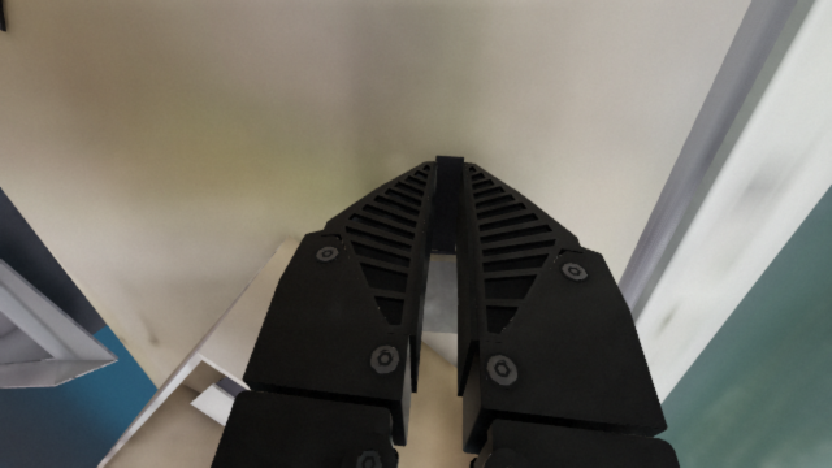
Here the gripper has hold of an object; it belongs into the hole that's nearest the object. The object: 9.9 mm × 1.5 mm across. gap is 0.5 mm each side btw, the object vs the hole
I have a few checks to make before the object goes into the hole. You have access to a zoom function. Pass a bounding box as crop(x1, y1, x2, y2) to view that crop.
crop(380, 170, 510, 300)
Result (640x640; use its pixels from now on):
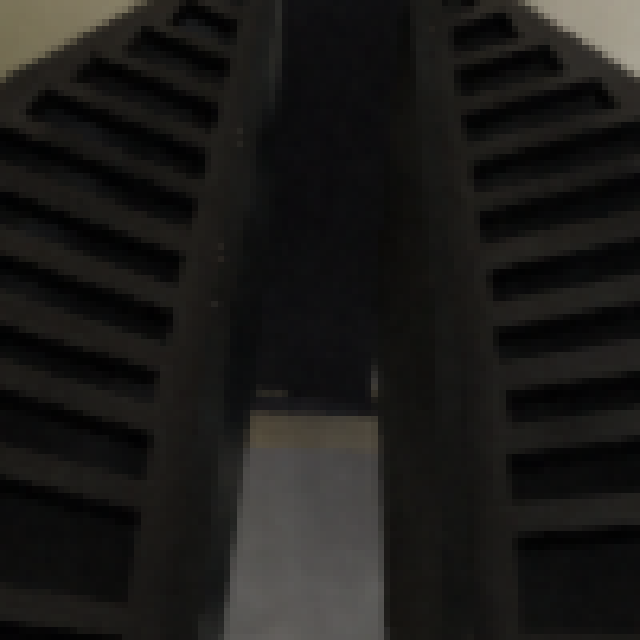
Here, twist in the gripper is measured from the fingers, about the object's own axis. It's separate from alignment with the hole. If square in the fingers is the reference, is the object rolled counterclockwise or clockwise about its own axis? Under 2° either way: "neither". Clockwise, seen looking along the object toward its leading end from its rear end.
Clockwise
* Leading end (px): (313, 394)
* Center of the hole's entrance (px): (310, 405)
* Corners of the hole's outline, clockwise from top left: (246, 394), (374, 399), (376, 416), (245, 410)
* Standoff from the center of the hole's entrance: 1 mm
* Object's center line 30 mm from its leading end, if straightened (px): (335, 46)
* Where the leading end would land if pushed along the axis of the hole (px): (312, 407)
